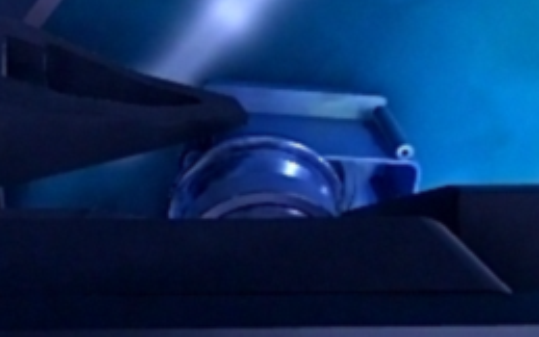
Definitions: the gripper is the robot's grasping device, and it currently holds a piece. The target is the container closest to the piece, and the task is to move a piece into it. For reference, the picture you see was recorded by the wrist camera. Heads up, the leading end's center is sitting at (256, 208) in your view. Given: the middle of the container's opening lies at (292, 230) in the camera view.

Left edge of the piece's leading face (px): (171, 222)
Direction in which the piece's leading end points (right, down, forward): [-0.07, -0.44, 0.89]
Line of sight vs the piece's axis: 36 deg
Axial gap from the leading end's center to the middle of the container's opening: 11.7 mm
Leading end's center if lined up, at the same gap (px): (297, 253)
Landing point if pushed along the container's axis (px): (254, 187)
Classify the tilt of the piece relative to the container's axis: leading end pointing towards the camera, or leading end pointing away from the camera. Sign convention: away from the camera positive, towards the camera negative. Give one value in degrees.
0
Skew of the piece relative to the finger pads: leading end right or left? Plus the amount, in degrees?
Hard to tell from this view: probably between 12 deg left and 22 deg right. A closer look or another angle would help.
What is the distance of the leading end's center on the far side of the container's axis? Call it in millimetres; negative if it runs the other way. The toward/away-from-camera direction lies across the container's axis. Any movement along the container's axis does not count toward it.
-19.5
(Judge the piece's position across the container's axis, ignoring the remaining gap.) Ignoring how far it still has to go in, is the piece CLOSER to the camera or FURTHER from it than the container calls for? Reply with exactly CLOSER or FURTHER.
CLOSER
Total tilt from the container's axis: 1 deg
